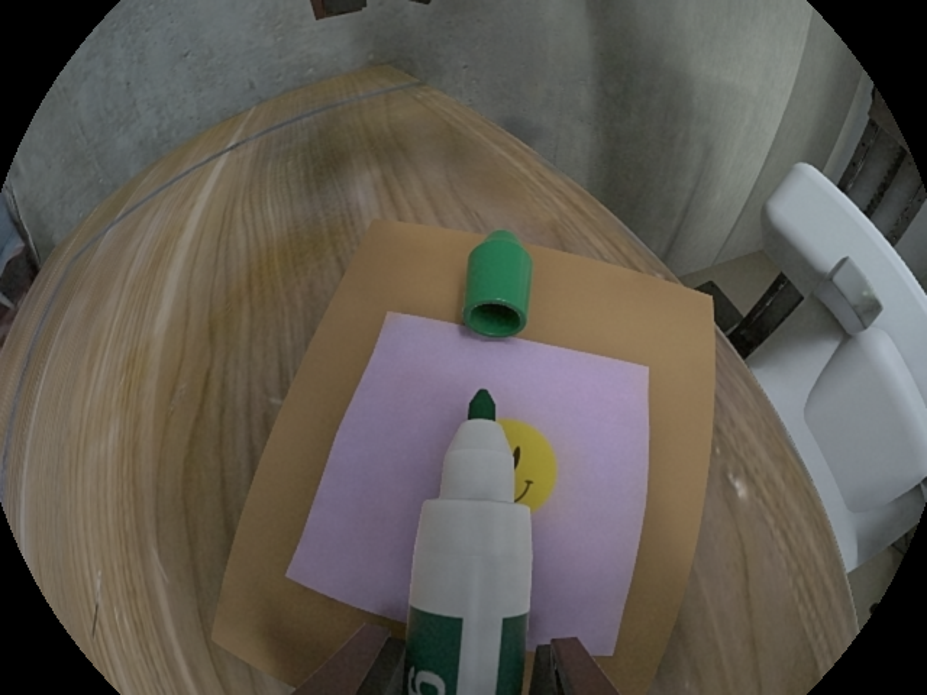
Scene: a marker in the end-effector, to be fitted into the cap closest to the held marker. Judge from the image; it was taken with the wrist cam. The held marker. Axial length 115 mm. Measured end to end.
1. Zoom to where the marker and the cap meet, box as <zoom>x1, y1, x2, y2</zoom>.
<zoom>270, 110, 750, 590</zoom>
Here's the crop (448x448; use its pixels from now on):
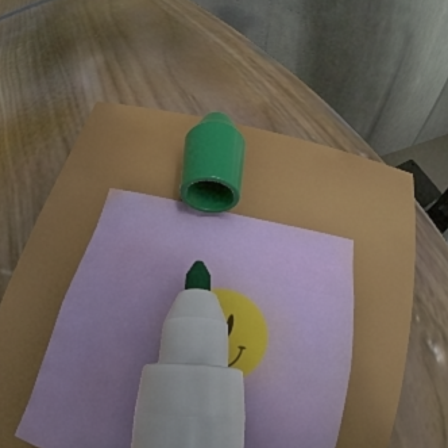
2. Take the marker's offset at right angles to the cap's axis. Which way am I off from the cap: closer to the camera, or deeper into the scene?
Closer to the camera.
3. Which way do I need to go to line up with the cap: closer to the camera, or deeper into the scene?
Deeper into the scene.
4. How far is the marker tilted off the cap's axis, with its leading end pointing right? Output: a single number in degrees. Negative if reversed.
-4
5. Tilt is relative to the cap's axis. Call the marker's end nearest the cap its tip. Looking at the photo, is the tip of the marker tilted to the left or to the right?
To the left.
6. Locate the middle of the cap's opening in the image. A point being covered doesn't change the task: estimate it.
(209, 196)
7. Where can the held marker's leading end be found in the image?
(199, 261)
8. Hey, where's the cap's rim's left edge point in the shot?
(185, 194)
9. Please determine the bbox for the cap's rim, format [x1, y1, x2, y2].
[185, 181, 233, 210]
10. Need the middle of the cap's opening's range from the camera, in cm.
8.1 cm
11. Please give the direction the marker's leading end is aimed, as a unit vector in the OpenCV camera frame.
[0.07, -0.83, 0.56]
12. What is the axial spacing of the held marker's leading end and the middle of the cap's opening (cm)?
2.25 cm
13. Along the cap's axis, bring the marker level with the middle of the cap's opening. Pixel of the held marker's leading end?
(209, 173)
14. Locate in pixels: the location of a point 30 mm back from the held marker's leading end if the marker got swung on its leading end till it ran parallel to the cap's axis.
(177, 419)
